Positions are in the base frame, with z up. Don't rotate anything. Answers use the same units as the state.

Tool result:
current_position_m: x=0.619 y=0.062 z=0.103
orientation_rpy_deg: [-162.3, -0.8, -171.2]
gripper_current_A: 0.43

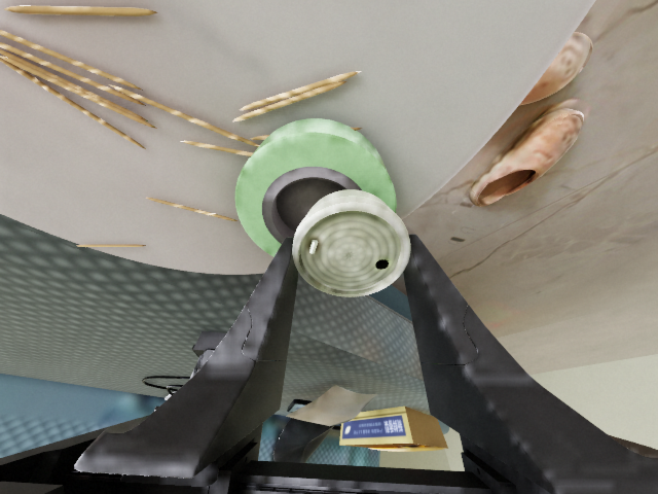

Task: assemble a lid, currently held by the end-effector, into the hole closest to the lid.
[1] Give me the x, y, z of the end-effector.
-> x=0.619 y=0.062 z=0.103
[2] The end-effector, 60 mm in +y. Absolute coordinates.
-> x=0.619 y=0.122 z=0.103
